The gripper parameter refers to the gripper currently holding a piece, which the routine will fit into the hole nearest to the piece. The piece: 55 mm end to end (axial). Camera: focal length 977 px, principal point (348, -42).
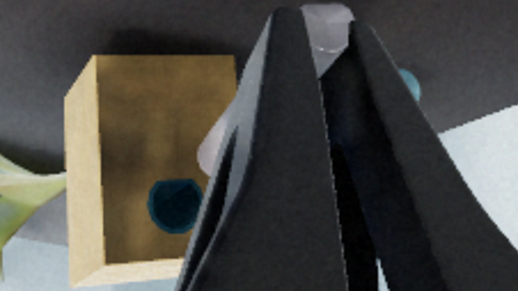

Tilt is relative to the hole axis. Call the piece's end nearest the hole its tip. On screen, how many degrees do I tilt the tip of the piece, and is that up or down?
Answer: 3°, up
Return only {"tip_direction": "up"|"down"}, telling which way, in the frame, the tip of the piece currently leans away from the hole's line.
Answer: {"tip_direction": "down"}
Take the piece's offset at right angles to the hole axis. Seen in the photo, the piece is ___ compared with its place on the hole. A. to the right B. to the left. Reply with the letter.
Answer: A
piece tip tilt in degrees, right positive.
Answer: 5
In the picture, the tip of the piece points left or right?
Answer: right
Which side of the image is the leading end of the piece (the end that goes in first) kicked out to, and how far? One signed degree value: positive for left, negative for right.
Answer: -5°
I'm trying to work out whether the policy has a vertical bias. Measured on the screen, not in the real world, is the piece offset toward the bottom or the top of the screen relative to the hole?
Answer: Top
